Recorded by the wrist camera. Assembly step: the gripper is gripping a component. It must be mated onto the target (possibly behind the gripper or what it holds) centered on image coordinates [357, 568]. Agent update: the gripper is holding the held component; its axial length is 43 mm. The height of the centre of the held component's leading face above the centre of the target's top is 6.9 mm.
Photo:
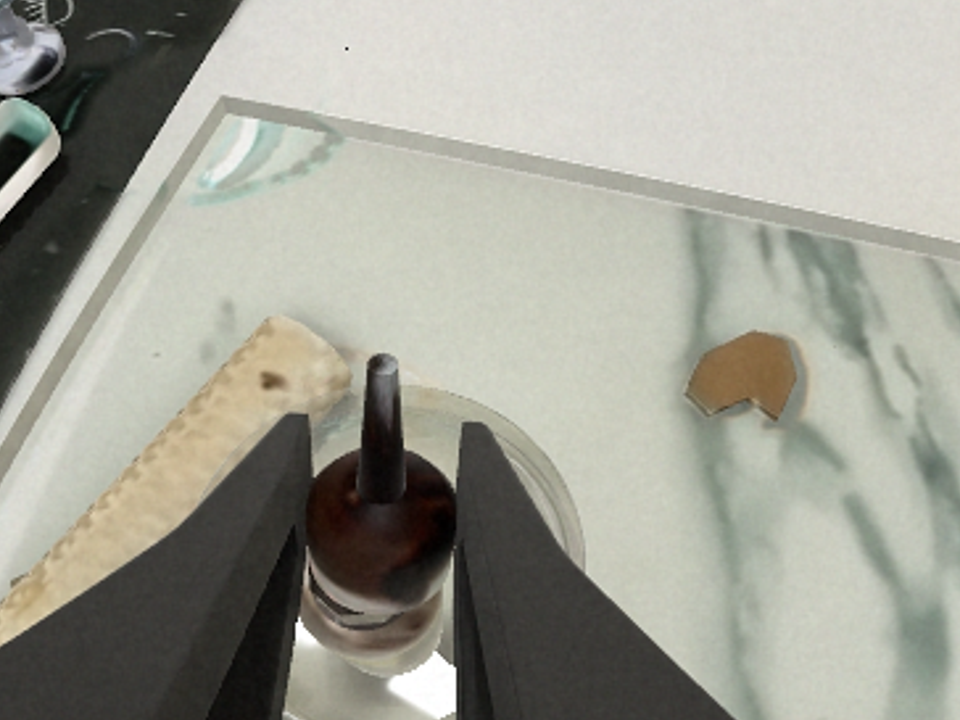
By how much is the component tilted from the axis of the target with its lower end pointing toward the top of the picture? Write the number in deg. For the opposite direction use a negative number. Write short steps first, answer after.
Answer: Lower end at x=380, y=557
30 mm back along its center line: x=381, y=433
If it were straight, that would be at x=359, y=501
The difference has a component of 71.4 px toward the top of the picture
At about 8.12 px/mm, that's 71.4 / 8.12 = 8.8 mm
Its upper end leans asin(8.8 / 30) = 17° that way, so its lower end points toward the bottom of the picture
Final answer: -17
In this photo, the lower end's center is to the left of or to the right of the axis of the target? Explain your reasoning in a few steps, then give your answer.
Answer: Lower end at x=380, y=557, target at x=357, y=568
Gap along the axis ≈ 6.9 mm
Pushed straight on, it lands at x=384, y=567
Its miss has a component of 27.0 px to the right
Scale that way ≈ 6.57 px/mm
Offset = 27.0 / 6.57 = 4.1 mm
Final answer: right
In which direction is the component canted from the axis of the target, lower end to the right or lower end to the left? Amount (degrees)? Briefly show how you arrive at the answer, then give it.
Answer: Lower end at x=380, y=557
30 mm back along its center line: x=381, y=433
If it were straight, that would be at x=359, y=501
The difference has a component of 20.2 px to the right
At about 8.73 px/mm, that's 20.2 / 8.73 = 2.3 mm
Its upper end leans asin(2.3 / 30) = 4° that way, so its lower end points to the left
Final answer: 4° left
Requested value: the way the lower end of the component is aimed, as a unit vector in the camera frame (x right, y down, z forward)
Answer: [-0.02, 0.83, 0.55]
